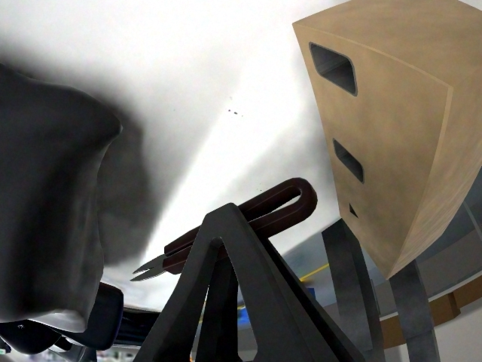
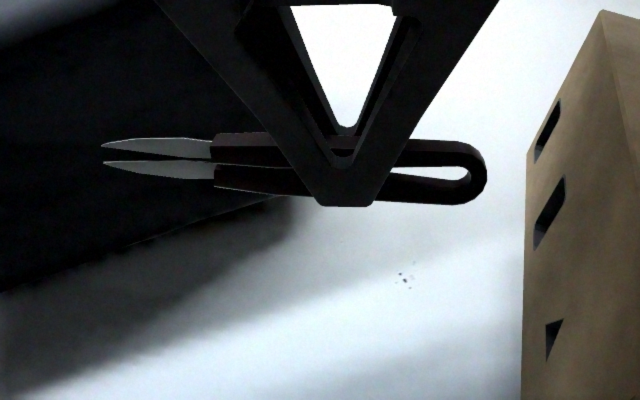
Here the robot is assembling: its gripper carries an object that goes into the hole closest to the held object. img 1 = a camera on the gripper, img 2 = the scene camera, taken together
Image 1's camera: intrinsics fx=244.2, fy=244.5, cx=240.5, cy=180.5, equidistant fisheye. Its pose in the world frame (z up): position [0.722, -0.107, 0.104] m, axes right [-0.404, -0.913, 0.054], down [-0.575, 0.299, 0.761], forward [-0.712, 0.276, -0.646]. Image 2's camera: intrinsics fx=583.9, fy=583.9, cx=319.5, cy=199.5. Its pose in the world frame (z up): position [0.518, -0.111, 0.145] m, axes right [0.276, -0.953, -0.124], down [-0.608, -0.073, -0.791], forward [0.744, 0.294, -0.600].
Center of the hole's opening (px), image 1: [348, 160]
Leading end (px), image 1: [314, 189]
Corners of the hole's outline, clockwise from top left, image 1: [333, 137], [362, 166], [363, 184], [336, 156]
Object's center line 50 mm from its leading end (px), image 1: [206, 243]
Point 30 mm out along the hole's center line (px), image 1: [284, 200]
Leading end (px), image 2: [486, 175]
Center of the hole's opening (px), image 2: [548, 213]
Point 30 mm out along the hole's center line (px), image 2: [438, 178]
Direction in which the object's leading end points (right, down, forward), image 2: [0.99, 0.06, -0.10]
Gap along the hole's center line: 18.6 mm
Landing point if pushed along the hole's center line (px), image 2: [555, 196]
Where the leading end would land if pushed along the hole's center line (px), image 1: [354, 163]
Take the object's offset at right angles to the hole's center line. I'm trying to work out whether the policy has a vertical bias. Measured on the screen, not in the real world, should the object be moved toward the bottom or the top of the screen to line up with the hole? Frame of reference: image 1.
Top
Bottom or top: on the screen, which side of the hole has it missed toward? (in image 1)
bottom
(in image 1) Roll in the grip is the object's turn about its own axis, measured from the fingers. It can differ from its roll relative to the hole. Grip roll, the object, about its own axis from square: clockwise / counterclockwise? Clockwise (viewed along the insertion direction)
Counterclockwise
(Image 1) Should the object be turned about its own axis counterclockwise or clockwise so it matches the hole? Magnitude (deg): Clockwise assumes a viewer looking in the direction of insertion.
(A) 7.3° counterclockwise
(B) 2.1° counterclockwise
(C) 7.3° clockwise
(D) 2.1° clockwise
C
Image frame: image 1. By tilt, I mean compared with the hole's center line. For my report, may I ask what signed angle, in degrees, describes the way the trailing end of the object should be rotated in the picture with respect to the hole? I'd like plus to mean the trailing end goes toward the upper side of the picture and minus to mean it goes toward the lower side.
-3.5°
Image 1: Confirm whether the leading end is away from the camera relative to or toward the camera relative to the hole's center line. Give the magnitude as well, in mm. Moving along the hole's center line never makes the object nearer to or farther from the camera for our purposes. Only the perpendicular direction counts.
Toward, 4.1 mm
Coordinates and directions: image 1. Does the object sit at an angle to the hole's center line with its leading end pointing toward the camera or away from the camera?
Toward
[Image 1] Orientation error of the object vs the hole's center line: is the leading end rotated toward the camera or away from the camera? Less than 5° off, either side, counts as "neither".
Toward
